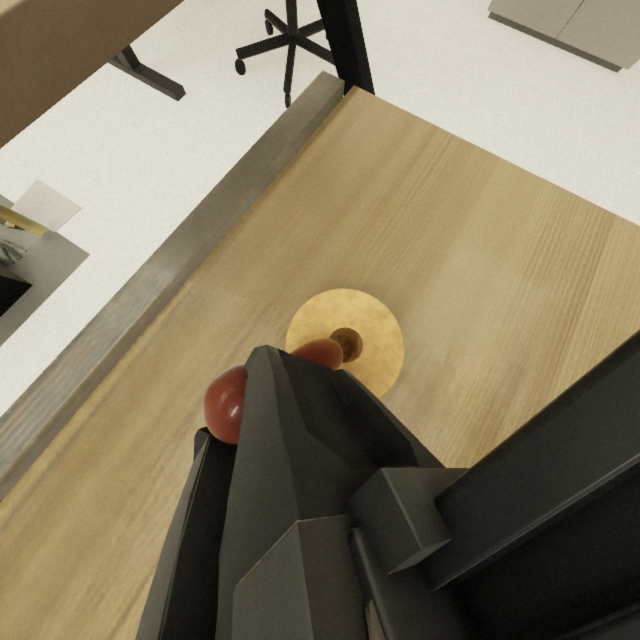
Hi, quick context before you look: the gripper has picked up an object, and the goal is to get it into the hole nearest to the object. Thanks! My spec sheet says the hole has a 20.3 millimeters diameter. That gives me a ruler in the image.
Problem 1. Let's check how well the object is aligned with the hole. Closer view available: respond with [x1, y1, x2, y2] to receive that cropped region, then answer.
[270, 290, 400, 420]
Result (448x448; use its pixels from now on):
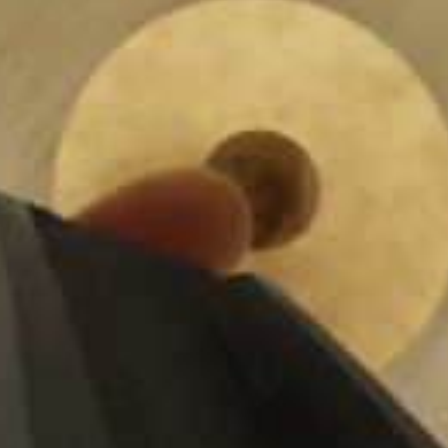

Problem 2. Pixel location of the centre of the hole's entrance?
(259, 188)

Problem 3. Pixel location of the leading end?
(201, 220)

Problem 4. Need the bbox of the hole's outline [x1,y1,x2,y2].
[199, 129, 320, 250]

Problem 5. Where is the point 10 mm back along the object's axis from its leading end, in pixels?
(177, 234)

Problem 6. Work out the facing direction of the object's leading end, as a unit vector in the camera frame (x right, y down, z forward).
[0.37, -0.04, 0.93]

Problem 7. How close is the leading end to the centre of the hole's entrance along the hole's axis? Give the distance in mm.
Can't tell exactly when looking along the axis: about 5 to 18 mm. A look from the side would help.

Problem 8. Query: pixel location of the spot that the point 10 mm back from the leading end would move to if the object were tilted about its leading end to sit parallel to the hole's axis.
(206, 216)

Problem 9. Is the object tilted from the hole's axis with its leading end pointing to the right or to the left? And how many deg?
23° right

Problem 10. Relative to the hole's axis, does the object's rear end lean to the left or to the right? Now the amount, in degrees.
23° left

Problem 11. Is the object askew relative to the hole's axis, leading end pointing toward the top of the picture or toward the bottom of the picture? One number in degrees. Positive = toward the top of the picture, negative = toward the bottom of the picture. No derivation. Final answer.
14

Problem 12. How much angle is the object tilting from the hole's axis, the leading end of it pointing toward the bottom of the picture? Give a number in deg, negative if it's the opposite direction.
-14

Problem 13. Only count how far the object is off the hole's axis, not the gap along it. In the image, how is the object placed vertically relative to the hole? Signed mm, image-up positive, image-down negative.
-5.9 mm

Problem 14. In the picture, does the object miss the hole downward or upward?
It misses downward in the picture.
